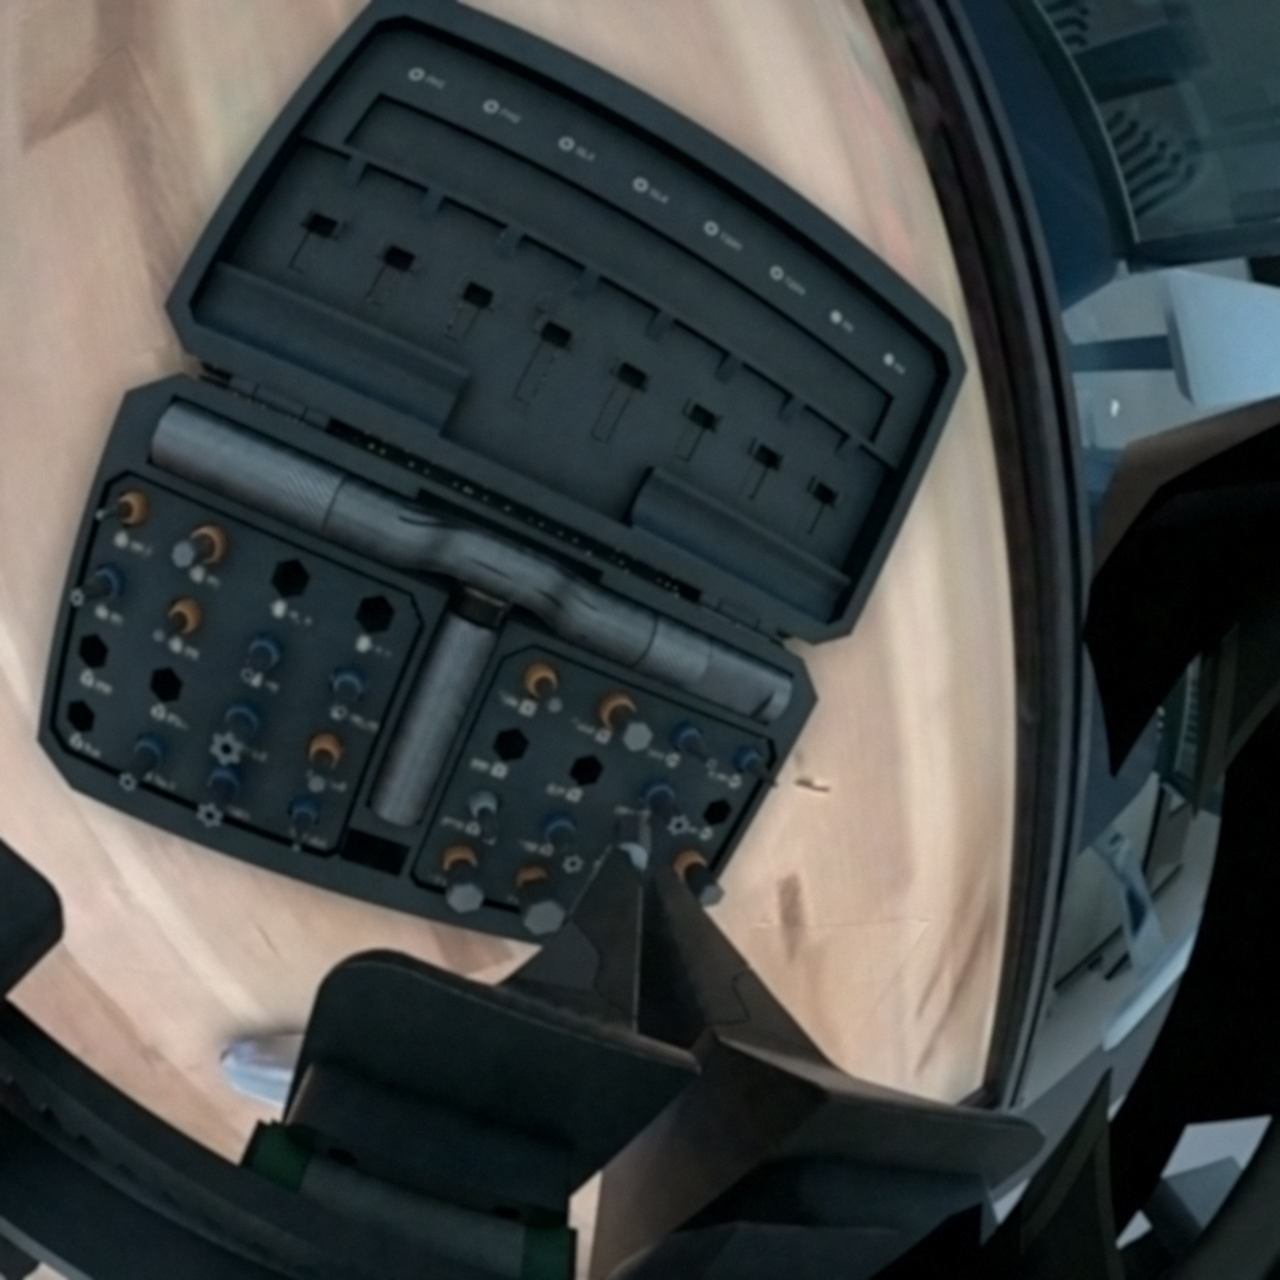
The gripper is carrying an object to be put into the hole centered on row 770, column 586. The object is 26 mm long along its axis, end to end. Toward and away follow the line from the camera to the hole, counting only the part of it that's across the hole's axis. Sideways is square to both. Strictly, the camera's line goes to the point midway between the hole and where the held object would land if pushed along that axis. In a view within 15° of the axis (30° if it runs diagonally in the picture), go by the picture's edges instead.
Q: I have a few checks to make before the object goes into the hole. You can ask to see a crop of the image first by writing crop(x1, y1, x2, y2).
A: crop(570, 700, 740, 870)
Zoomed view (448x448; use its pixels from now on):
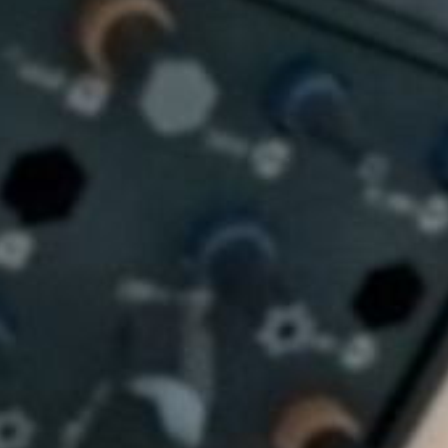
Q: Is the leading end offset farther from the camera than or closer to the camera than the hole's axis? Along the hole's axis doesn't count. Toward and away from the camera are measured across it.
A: Farther
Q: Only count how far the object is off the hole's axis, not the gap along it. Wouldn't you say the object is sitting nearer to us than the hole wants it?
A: No
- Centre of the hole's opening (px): [44, 186]
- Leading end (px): [161, 330]
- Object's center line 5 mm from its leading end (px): [160, 371]
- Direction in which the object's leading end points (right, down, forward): [0.01, -0.36, 0.93]
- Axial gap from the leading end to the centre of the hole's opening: 17.4 mm
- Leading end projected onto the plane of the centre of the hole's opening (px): [98, 226]
